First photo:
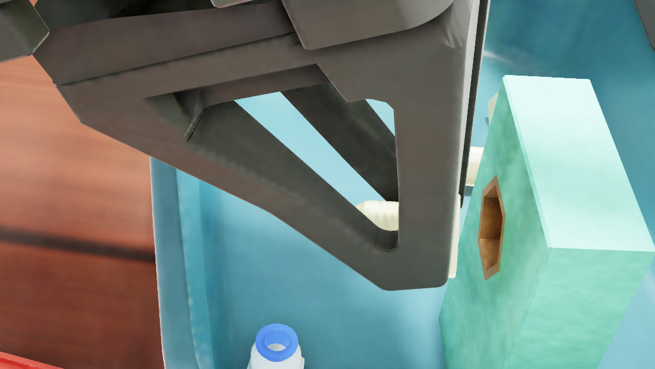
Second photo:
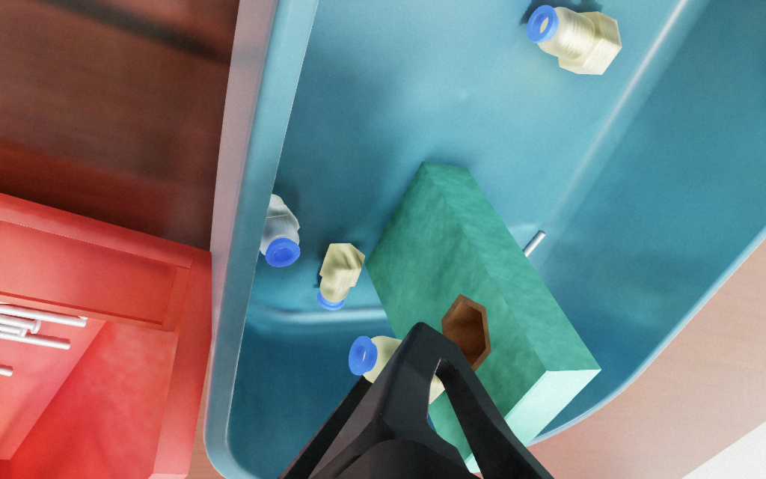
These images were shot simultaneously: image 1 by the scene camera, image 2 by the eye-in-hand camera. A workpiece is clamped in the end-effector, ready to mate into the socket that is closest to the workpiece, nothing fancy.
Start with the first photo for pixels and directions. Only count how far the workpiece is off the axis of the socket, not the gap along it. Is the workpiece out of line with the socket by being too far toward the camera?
Yes
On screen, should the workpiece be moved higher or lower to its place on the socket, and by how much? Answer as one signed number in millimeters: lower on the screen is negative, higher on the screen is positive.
+2 mm
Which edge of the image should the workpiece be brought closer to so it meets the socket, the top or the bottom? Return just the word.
top
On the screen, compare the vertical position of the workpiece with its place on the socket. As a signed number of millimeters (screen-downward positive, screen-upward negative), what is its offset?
+2 mm
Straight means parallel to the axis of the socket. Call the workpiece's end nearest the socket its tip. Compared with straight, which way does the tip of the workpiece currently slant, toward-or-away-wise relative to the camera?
Toward the camera
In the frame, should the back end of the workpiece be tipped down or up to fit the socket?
down
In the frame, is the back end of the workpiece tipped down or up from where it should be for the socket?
up
